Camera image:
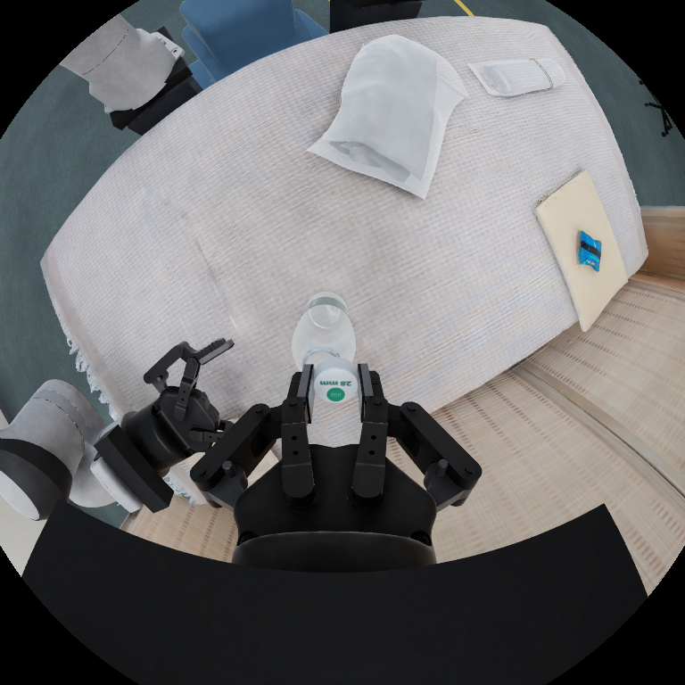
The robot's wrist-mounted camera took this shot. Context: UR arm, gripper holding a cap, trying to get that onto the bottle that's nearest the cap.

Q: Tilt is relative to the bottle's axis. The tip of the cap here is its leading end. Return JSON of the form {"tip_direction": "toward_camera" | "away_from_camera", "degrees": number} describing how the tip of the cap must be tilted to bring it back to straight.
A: {"tip_direction": "away_from_camera", "degrees": 12}
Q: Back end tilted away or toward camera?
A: away
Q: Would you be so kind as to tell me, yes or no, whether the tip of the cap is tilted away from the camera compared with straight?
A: No
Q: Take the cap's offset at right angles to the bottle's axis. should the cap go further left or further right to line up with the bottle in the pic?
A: further left
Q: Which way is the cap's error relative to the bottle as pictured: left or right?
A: Right
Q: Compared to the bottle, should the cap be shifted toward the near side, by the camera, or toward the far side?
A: Toward the far side, 1.8 mm.
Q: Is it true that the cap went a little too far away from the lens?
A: No
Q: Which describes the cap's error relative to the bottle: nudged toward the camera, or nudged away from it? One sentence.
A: It's nudged toward the camera.
